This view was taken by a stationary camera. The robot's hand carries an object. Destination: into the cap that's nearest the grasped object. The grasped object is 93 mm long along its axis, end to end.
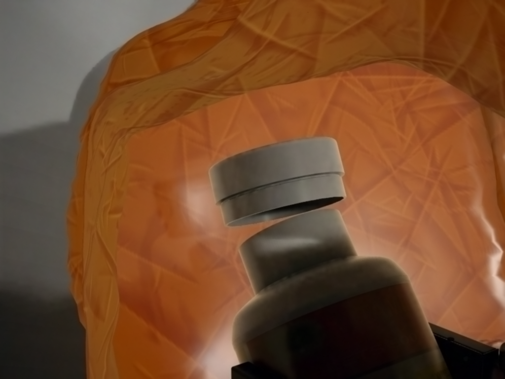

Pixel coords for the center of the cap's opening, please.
[285, 211]
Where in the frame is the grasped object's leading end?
[289, 232]
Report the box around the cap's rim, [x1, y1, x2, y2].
[227, 196, 343, 226]
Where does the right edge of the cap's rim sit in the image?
[343, 198]
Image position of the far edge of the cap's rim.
[286, 216]
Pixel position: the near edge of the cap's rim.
[284, 206]
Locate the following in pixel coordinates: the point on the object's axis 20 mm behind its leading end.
[313, 293]
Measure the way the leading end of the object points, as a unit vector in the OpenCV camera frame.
[-0.34, -0.89, 0.30]
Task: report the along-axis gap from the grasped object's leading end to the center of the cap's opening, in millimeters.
5.8
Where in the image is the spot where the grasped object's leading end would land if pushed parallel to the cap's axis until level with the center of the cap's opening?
[284, 213]
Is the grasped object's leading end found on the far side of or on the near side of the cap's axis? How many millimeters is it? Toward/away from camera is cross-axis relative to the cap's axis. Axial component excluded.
Unclear from this view: somewhere between 2.0 mm to the near side and 11.0 mm to the far side. A closer look or another angle would help.
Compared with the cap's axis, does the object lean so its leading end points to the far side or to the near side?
far side
